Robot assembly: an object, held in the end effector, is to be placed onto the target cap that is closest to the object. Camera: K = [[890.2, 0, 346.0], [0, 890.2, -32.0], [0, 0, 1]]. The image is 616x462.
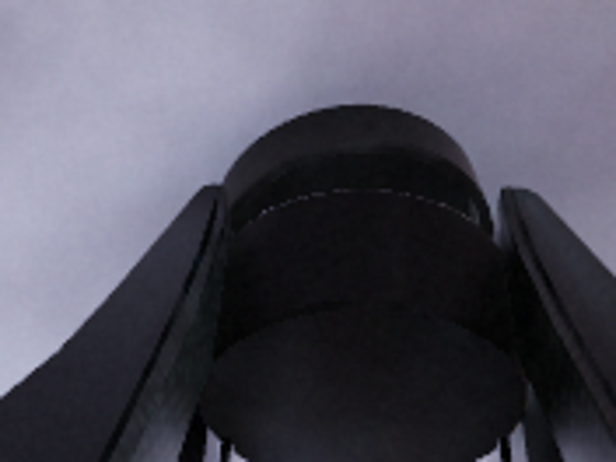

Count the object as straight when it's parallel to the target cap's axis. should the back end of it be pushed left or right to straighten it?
right

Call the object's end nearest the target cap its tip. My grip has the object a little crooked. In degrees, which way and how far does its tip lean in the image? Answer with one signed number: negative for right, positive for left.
-8°

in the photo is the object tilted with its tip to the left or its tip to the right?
right

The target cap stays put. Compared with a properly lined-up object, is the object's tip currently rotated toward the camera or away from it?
The tip is rotated 8° toward the camera.
